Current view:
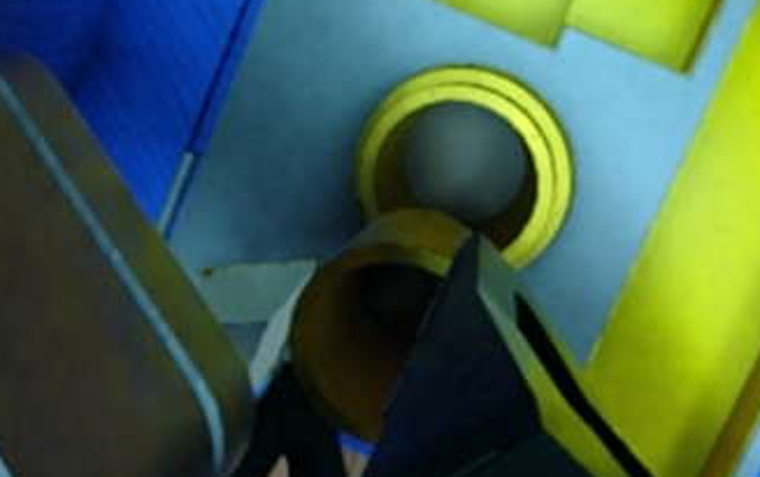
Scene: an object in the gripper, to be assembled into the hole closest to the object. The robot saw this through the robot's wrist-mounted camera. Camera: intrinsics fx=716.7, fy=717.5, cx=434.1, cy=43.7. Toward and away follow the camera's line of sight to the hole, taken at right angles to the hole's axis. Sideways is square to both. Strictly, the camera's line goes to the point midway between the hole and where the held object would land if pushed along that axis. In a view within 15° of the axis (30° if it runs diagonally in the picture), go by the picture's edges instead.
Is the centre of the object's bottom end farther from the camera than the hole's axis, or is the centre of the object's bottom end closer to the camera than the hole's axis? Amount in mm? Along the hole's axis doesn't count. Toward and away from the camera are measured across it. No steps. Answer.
Farther, 19 mm
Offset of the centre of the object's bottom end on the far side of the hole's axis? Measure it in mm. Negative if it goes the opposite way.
19
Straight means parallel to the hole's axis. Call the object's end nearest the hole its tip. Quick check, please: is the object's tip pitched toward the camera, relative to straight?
Yes
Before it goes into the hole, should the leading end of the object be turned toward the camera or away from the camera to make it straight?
away
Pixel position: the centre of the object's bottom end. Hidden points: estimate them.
[419, 277]
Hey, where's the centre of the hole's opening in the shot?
[454, 182]
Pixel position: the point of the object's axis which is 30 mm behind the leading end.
[396, 349]
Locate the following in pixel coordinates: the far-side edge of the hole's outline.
[423, 257]
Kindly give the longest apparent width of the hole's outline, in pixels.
169 px
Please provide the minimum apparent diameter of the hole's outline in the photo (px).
162 px
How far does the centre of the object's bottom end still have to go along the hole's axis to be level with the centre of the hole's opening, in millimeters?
20 mm
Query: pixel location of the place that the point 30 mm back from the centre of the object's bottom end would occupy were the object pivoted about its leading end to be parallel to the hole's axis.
[395, 336]
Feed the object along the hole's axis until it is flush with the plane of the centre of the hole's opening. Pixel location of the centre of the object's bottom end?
[431, 249]
